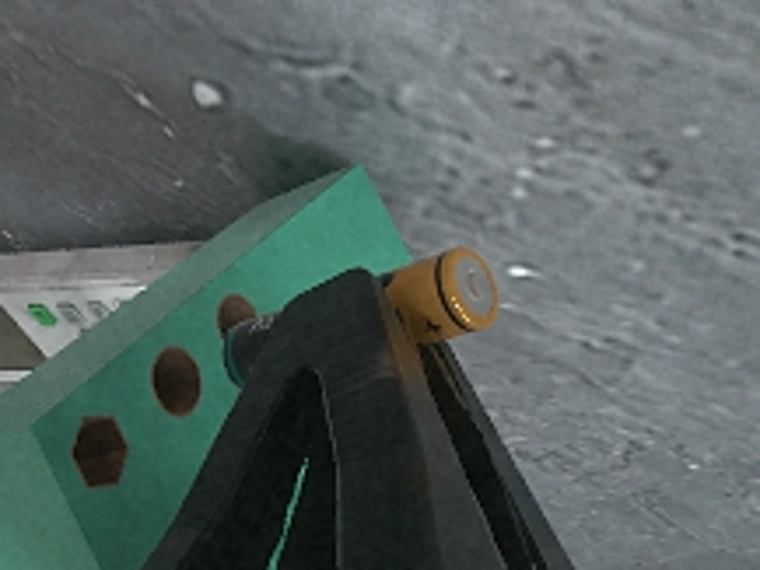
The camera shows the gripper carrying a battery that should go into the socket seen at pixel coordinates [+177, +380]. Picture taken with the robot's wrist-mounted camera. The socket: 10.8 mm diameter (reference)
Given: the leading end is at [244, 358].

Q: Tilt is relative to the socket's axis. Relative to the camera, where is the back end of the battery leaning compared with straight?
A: Toward the camera
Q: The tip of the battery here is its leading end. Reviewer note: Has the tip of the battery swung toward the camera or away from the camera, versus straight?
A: The tip has swung 5° away from the camera.
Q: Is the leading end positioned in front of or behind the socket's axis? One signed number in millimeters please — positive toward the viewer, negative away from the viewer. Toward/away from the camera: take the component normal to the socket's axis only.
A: 7
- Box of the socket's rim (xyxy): [153, 348, 199, 414]
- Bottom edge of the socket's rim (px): [184, 413]
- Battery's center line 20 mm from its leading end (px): [338, 328]
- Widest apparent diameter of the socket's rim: 67 px
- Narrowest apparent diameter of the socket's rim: 46 px
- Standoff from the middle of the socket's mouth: 23 mm
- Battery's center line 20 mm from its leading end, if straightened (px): [346, 327]
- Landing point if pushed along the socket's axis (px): [146, 388]
